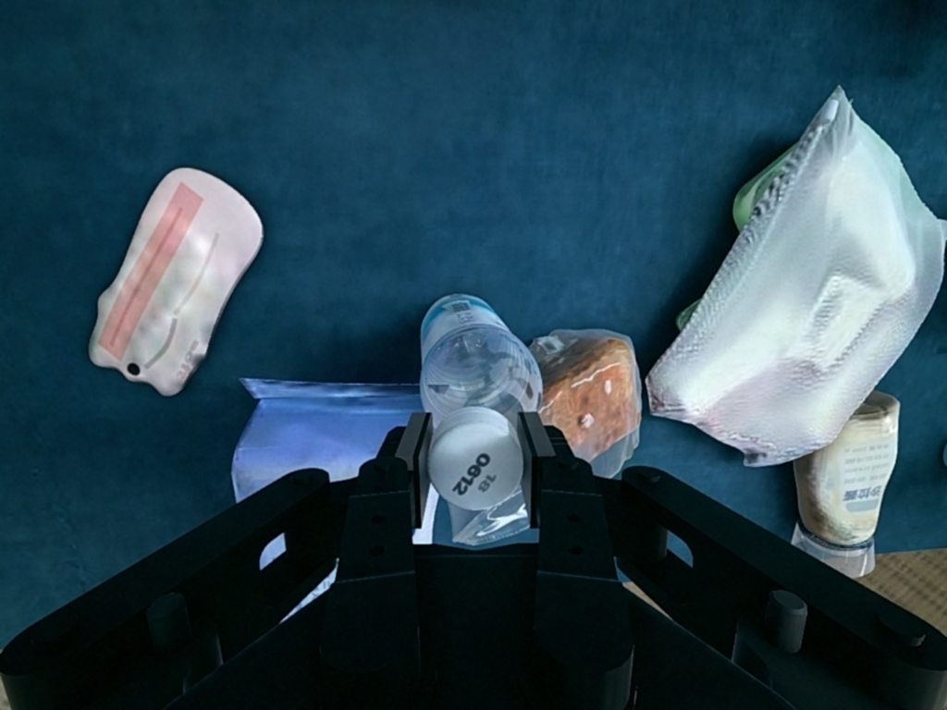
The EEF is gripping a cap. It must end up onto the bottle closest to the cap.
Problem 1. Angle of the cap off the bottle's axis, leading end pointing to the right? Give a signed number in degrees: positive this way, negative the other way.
5

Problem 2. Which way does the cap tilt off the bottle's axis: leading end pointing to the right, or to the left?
right

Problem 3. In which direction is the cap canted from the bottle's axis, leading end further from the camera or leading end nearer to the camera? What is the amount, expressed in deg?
7° further

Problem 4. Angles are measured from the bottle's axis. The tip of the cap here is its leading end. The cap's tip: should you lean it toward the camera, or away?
toward

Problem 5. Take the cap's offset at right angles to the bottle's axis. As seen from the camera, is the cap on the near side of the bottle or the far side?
near

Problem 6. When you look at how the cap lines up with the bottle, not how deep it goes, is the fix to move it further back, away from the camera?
Yes

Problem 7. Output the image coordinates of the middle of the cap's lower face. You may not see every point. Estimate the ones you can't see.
(474, 446)

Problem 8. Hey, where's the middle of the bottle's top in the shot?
(498, 434)

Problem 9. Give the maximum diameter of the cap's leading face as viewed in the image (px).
87

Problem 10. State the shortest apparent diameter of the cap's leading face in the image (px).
81

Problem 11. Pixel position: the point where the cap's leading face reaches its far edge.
(487, 485)

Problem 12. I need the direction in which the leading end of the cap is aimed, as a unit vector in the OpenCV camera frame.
[0.00, -0.22, 0.98]

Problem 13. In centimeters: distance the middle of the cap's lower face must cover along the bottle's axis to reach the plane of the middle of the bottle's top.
1.2 cm

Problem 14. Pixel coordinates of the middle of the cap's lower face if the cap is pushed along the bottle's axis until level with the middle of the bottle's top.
(470, 431)

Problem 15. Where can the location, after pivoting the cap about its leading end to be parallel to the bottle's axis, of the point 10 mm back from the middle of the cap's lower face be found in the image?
(478, 462)
